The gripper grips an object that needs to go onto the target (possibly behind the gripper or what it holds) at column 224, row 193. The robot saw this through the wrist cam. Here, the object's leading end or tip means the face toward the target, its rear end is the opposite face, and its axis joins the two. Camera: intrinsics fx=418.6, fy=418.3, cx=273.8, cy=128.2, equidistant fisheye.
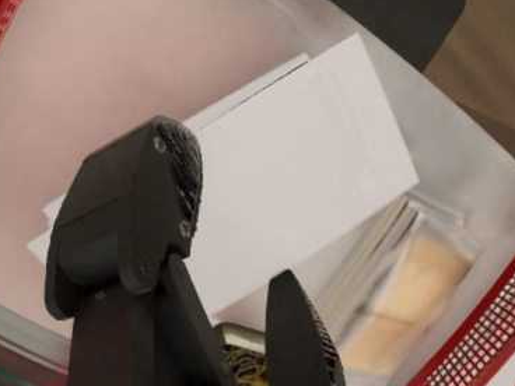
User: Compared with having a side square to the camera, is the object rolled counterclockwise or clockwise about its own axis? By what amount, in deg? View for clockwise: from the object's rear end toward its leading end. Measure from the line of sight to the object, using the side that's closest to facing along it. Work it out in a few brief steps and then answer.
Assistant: Across its leading end, its midline runs from (88, 303) to (391, 113)
Square to the camera, that would run from (65, 277) to (401, 147)
So it's rolled about 13° counterclockwise
=> Counterclockwise, 13 deg
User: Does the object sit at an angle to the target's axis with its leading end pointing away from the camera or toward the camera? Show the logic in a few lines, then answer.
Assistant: Leading end at (234, 216)
10 mm back along its center line: (239, 228)
If it were straight, that would be at (238, 225)
The difference has a component of 2.4 px away from the camera
At about 2.03 px/mm, that's 2.4 / 2.03 = 1.2 mm
Its rear end leans asin(1.2 / 10) = 7° that way, so its leading end points toward the camera
=> Toward
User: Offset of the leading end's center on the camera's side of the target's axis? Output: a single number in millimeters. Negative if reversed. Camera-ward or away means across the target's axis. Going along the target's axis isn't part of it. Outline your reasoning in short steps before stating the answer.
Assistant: Leading end at (234, 216), target at (224, 193)
Gap along the axis ≈ 41.0 mm
Pushed straight on, it lands at (222, 185)
Its miss has a component of 8.2 px toward the camera
Scale that way ≈ 1.69 px/mm
Offset = 8.2 / 1.69 = 4.9 mm
=> 4.9
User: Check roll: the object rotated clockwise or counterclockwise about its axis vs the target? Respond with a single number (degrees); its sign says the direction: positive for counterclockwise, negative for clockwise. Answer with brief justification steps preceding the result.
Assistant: Across its leading end, its midline runs from (88, 303) to (391, 113)
Matched to the target, that would run from (89, 304) to (391, 113)
So it's rolled about 0°
=> 0
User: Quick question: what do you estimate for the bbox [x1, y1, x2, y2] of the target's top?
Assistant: [68, 56, 370, 309]
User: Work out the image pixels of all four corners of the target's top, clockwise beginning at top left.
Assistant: (68, 218), (312, 56), (370, 165), (150, 309)
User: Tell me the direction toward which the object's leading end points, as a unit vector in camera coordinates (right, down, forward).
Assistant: [-0.28, -0.33, 0.90]
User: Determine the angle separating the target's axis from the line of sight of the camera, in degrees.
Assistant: 23 deg
